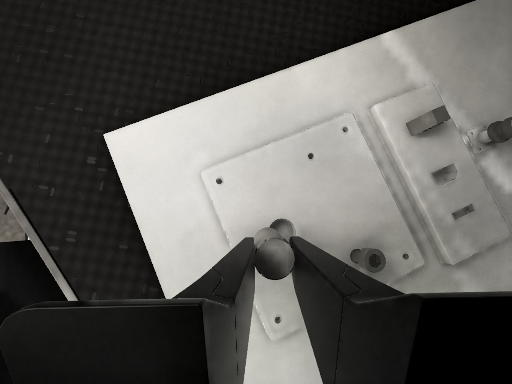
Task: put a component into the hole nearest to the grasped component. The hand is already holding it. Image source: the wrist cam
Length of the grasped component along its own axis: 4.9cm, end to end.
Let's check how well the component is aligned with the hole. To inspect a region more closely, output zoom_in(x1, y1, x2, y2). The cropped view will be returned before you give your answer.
zoom_in(200, 210, 320, 330)
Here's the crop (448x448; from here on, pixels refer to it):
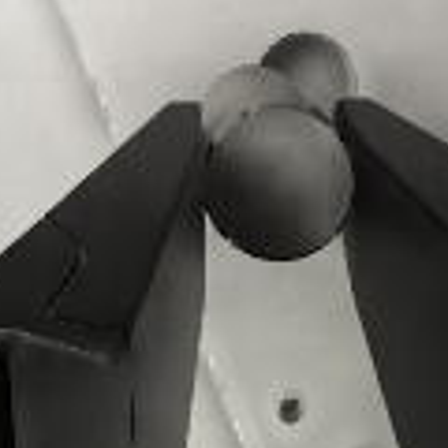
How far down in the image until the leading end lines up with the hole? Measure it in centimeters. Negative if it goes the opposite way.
-0.46
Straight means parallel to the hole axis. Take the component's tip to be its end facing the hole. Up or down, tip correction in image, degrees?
Down 4°
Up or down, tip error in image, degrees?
Up 4°
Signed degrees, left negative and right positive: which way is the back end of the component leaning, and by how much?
-4°
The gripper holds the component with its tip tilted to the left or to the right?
The tip is tilted to the right.
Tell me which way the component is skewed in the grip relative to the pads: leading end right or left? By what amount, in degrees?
0 degrees
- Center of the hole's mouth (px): (307, 84)
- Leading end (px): (251, 116)
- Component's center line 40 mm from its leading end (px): (272, 165)
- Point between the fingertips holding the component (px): (254, 143)
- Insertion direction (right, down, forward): [-0.08, 0.13, 0.99]
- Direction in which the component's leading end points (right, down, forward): [-0.01, 0.06, 1.00]
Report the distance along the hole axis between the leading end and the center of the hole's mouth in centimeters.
Hard to tell when looking along the axis: probably 0.50 to 2.10 cm. A look from the side would settle it.
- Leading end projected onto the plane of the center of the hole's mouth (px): (245, 113)
